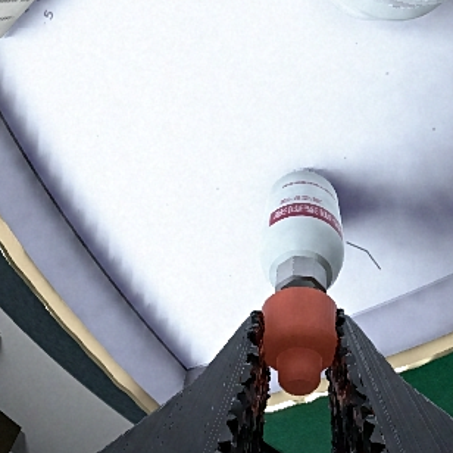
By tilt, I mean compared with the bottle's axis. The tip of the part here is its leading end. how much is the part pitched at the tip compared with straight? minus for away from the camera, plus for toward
+6°

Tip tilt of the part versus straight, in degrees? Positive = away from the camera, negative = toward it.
-6°

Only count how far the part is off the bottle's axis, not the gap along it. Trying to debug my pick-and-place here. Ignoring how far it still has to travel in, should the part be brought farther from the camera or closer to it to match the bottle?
Farther

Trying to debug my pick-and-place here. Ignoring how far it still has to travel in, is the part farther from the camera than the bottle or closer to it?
Closer

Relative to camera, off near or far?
Near
